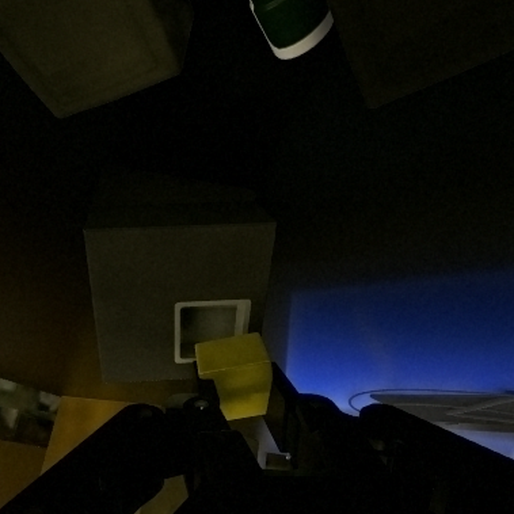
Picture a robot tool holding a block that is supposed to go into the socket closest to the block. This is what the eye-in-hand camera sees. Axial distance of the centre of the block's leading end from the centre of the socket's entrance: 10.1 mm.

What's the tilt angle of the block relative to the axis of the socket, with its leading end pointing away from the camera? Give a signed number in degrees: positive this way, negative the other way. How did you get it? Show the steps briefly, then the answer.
If it were straight, the block would be seen about 40° from end-on
It's seen about 38° from end-on
Its rear end leans 40 - 38 = 2° towards the camera, so its leading end points away from the camera
Answer: 2
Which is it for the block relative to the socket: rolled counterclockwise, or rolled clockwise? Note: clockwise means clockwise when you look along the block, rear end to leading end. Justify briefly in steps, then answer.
Across its leading end, its midline runs from [199, 367] to [261, 355]
Matched to the socket, that would run from [199, 362] to [261, 361]
So it's rolled about 12° counterclockwise
Answer: Counterclockwise
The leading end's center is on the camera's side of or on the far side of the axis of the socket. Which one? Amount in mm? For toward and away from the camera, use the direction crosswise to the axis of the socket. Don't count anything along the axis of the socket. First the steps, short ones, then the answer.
Leading end at [230, 361], socket at [211, 332]
Gap along the axis ≈ 10.1 mm
Pushed straight in, it lands at [225, 348]
Its miss has a component of 19.5 px away from the camera
Scale that way ≈ 1.76 px/mm
Offset = 19.5 / 1.76 = 11.1 mm
Answer: 11.1 mm to the far side
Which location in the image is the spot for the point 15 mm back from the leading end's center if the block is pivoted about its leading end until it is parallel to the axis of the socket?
[238, 383]
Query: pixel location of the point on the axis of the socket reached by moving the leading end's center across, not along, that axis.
[215, 345]
